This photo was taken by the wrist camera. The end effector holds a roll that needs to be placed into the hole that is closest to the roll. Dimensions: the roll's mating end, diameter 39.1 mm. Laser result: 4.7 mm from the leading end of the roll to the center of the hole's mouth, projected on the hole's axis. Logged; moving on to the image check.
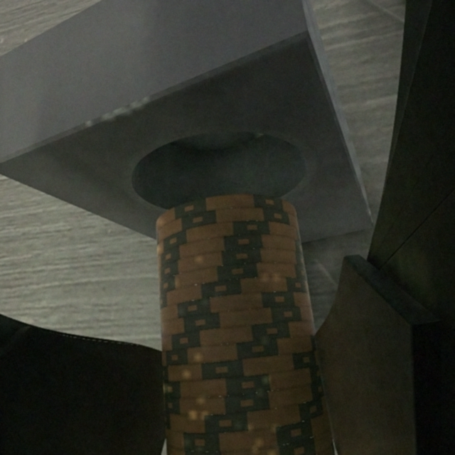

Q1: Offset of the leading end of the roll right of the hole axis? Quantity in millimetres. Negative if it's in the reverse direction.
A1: 0.6

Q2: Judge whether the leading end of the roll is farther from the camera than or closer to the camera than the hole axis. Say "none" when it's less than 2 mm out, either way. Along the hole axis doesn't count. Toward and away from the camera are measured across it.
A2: Farther

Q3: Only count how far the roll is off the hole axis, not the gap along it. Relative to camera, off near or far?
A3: Far

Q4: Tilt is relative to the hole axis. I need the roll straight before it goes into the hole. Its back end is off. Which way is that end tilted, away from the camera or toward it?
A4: Away from the camera.

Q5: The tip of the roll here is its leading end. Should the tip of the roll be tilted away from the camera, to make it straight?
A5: Yes
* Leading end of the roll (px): [226, 221]
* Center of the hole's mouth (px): [219, 181]
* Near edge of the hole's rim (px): [214, 132]
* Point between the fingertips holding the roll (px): [240, 338]
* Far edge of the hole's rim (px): [223, 213]
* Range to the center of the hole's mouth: 9.7 cm
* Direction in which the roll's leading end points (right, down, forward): [-0.10, -0.95, 0.30]
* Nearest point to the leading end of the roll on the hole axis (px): [221, 198]
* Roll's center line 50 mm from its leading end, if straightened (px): [245, 415]
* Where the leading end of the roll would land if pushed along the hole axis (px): [224, 205]
